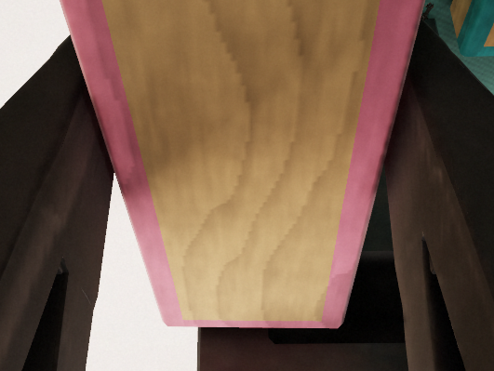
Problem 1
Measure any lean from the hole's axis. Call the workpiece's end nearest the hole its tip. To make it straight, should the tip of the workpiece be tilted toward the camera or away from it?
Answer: The tip should be tilted 3° away from the camera.

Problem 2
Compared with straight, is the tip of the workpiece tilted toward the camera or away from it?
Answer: The tip is tilted 3° toward the camera.

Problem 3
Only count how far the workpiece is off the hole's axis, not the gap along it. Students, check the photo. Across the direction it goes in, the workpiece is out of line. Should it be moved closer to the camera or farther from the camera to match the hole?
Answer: Farther

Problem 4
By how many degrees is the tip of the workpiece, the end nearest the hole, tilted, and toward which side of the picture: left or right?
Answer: 2° to the right

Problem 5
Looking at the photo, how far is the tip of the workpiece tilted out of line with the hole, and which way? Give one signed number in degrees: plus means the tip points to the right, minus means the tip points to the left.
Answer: 2°

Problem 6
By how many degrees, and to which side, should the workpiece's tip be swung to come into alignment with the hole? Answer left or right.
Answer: 2 degrees, left

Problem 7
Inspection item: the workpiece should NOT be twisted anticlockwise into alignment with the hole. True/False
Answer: False

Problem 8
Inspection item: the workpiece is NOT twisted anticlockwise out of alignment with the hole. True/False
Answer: True

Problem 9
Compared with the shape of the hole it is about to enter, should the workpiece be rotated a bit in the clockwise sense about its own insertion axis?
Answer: No

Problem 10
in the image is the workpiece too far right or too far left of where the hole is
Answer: too far left
